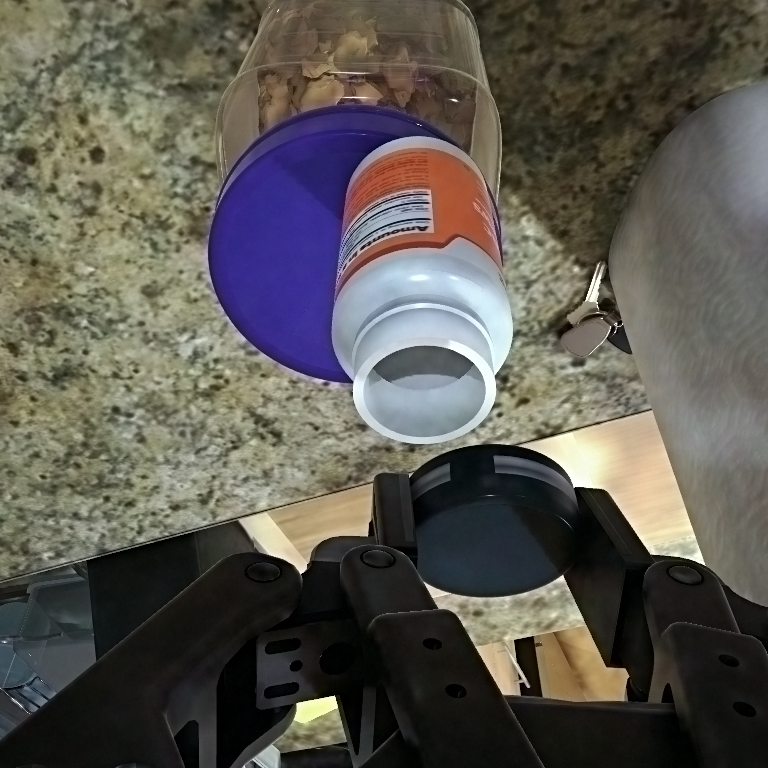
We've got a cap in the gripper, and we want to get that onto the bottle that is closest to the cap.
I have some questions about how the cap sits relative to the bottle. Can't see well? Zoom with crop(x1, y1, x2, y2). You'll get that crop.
crop(230, 230, 630, 630)
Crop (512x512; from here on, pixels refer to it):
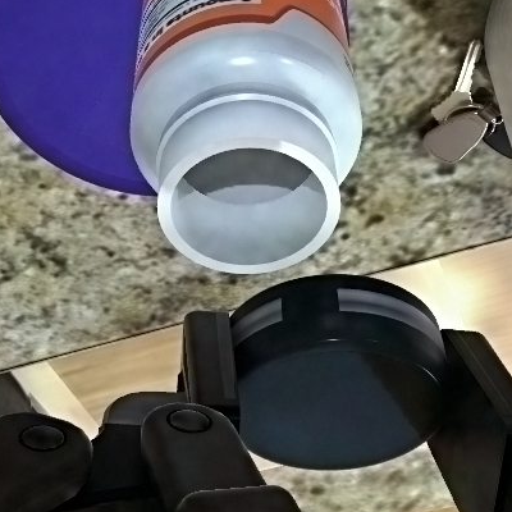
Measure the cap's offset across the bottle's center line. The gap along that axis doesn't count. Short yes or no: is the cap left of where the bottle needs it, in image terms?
No
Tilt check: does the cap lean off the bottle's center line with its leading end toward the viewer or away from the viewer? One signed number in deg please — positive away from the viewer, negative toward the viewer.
-2.9
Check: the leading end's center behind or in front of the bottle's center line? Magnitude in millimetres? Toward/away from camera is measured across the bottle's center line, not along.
Behind, 6 mm
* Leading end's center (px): [328, 345]
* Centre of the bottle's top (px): [248, 209]
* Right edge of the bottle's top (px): [341, 202]
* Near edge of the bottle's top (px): [241, 136]
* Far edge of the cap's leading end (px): [330, 408]
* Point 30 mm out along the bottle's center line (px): [252, 324]
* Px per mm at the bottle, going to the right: 5.1
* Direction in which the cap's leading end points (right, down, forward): [0.02, -0.69, 0.72]
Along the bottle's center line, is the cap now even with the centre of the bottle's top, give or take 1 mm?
No
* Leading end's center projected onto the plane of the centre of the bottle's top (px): [314, 225]
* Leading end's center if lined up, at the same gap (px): [253, 329]
